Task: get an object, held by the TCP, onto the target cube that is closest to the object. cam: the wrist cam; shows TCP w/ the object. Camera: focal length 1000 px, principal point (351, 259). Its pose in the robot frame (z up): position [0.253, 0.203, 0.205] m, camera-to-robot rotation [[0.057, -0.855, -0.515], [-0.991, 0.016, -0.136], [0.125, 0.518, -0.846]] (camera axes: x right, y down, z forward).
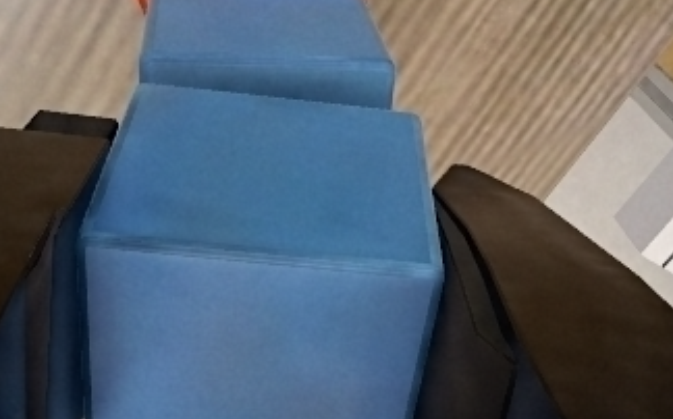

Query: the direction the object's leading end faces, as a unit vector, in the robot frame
[0.07, -0.11, -0.99]

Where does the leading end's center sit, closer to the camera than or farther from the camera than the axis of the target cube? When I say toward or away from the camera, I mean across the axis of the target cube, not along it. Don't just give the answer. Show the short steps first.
Leading end at (268, 217), target cube at (265, 178)
Gap along the axis ≈ 6.1 mm
Pushed straight on, it lands at (265, 192)
Its miss has a component of 13.5 px farther from the camera
Scale that way ≈ 7.65 px/mm
Offset = 13.5 / 7.65 = 1.8 mm
Answer: Farther

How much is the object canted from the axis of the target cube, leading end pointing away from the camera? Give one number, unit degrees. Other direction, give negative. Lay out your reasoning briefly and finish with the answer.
Leading end at (268, 217)
20 mm back along its center line: (256, 329)
If it were straight, that would be at (279, 318)
The difference has a component of 9.4 px farther from the camera
At about 8.6 px/mm, that's 9.4 / 8.6 = 1.1 mm
Its tail end leans asin(1.1 / 20) = 3° that way, so its leading end points closer to the camera
Answer: -3

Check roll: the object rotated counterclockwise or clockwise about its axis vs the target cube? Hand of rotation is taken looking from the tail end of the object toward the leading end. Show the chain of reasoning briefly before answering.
Across its leading end, its midline runs from (133, 203) to (400, 230)
Matched to the target cube, that would run from (133, 208) to (401, 225)
So it's rolled about 3° clockwise
Answer: Clockwise

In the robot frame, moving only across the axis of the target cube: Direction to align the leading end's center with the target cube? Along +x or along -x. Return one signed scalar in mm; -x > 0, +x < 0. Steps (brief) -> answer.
Move right ≈ 0.2 mm, along [0.11, -0.99, 0.00]
Move farther from the camera ≈ -1.8 mm, along [-0.99, -0.11, 0.00]
x: 0.2 × 0.11 + -1.8 × -0.99 = 1.8 mm
Answer: -1.8

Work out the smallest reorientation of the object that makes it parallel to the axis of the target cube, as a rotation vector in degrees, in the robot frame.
[6, 4, 0]

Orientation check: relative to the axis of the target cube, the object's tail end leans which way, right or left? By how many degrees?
7° left

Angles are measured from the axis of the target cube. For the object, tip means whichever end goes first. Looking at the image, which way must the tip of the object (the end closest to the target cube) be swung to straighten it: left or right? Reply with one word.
left

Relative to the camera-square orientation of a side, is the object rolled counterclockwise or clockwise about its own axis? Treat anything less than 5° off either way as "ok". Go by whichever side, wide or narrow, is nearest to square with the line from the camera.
ok

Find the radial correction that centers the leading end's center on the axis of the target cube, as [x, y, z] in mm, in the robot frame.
[1.8, 0.0, 0.0]

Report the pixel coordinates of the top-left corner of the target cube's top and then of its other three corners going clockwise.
(135, 52), (399, 61), (375, 285), (142, 285)

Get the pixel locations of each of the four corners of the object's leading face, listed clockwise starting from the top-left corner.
(134, 78), (422, 110), (381, 333), (132, 310)

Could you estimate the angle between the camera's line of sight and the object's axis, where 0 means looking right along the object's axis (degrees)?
33

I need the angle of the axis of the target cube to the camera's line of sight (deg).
27

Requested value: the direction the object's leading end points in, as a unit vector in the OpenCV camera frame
[-0.01, -0.57, 0.82]
